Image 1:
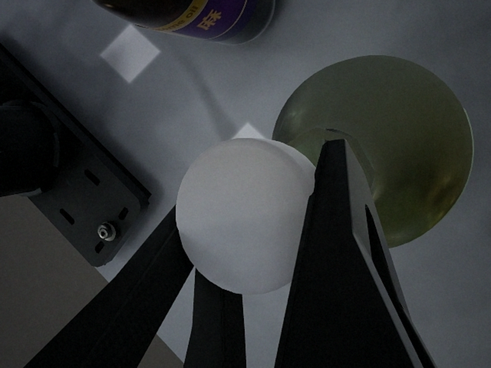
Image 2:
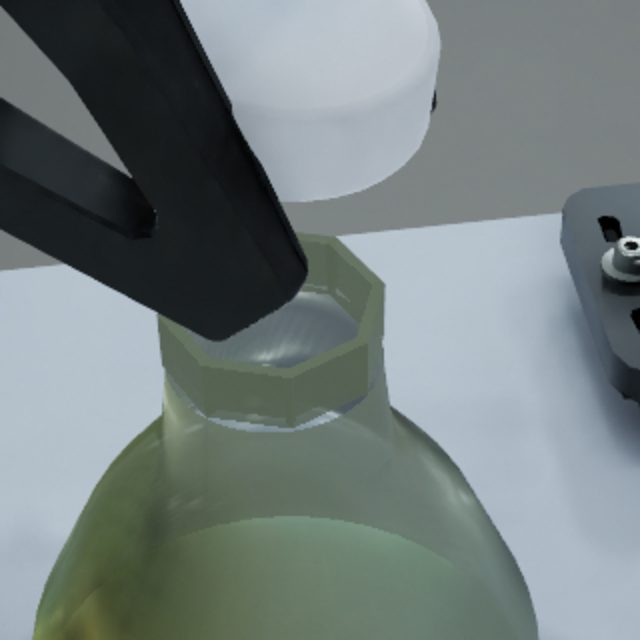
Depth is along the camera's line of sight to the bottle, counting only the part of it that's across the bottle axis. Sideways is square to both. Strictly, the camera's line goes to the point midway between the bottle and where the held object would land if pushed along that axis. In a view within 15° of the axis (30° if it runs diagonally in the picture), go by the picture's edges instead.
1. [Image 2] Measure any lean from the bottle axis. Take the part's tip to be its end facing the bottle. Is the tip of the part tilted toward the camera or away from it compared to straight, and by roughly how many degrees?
Away from the camera, 2.6°
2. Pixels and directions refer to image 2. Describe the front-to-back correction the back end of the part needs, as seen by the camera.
Leaning away from the camera
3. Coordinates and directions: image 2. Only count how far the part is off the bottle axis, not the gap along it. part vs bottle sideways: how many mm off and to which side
2 mm, right
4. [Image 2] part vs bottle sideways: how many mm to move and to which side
2 mm, left
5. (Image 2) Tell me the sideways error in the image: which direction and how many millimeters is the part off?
Right, 2 mm
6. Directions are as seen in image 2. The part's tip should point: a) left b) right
b
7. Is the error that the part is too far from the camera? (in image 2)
Yes
